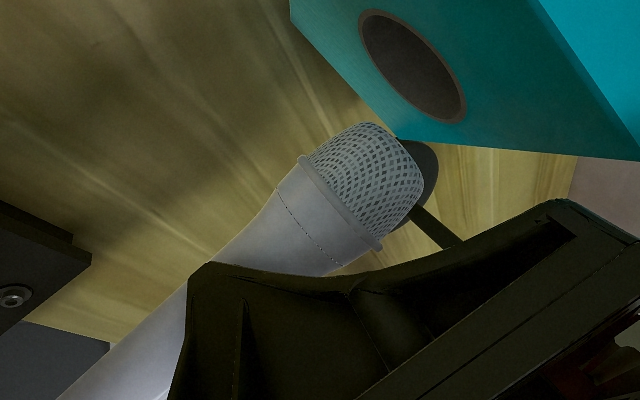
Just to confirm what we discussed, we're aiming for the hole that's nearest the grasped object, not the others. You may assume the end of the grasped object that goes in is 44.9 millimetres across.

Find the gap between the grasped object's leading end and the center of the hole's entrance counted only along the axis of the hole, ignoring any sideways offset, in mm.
20.4

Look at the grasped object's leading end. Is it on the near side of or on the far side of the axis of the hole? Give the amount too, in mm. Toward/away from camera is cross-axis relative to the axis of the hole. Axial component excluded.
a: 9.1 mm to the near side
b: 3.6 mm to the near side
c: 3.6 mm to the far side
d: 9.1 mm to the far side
d

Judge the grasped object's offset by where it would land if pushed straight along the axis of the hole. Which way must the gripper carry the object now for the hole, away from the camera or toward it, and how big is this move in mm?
Toward the camera, 9.1 mm.

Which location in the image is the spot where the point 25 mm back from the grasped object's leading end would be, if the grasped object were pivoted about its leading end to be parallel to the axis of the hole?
x=355, y=193

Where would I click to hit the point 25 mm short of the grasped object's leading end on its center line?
x=352, y=190

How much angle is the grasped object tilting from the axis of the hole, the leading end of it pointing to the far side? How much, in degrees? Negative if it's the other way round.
+1

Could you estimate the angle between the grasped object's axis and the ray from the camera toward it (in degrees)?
78

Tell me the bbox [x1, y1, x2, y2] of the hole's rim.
[362, 15, 460, 119]

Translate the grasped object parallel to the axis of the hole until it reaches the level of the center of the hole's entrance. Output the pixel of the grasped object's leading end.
x=436, y=112

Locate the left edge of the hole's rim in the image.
x=362, y=26

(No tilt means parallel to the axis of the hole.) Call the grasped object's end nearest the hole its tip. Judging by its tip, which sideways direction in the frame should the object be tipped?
Left

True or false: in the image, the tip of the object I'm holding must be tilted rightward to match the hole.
False

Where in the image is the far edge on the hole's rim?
x=396, y=90

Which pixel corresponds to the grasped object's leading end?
x=399, y=150

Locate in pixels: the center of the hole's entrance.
x=408, y=72
